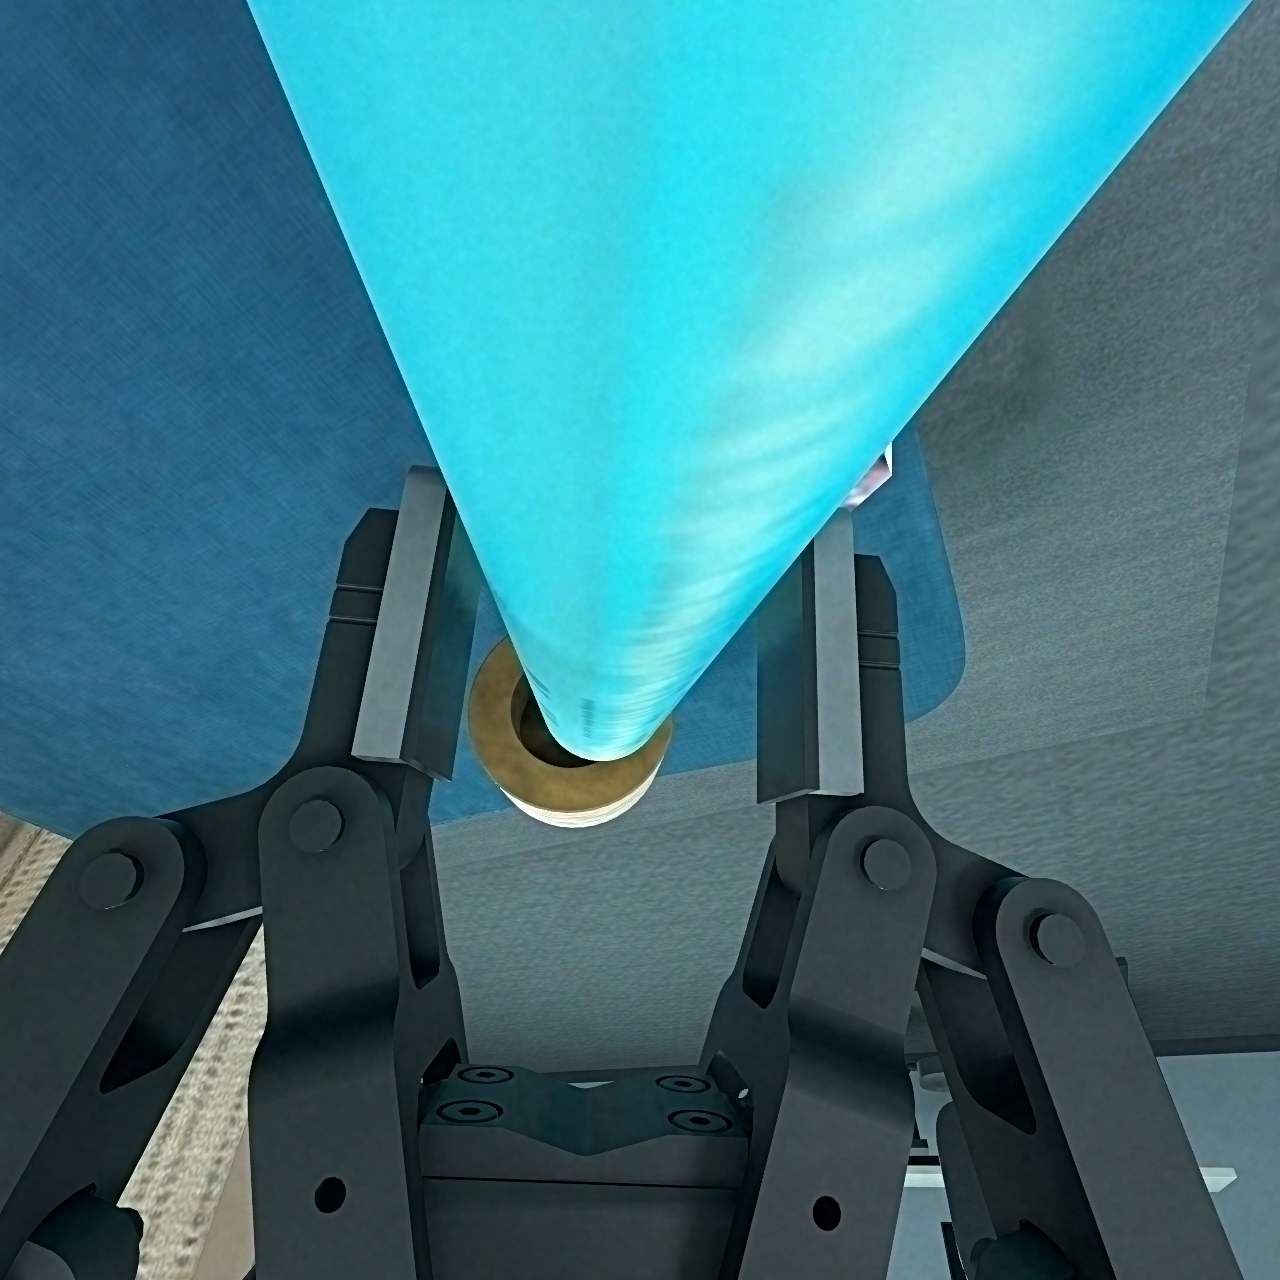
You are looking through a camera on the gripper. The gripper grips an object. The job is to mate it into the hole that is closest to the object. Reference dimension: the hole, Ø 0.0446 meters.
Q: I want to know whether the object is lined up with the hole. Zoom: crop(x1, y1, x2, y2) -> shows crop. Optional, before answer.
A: crop(430, 420, 910, 900)
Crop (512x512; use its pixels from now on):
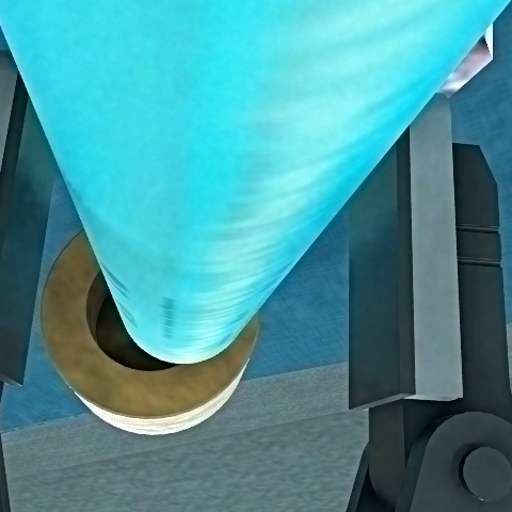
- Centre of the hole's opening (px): (151, 306)
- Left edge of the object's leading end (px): (120, 305)
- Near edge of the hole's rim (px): (155, 370)
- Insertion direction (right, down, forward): [-0.05, 0.35, 0.93]
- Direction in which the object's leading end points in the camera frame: [-0.08, 0.25, 0.97]
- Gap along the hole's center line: 11.3 mm
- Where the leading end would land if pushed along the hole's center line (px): (183, 309)
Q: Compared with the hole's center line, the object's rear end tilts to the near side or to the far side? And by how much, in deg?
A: Near side, 6.3 deg
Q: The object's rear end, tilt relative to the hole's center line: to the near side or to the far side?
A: Near side
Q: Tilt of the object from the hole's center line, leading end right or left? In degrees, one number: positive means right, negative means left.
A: -0.9
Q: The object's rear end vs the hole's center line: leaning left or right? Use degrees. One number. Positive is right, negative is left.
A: 0.9
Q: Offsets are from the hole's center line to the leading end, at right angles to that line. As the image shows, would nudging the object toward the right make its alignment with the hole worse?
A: Yes
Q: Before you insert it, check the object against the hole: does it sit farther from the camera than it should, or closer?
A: Closer
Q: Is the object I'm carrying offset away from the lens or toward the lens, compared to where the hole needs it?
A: It's offset toward the lens.
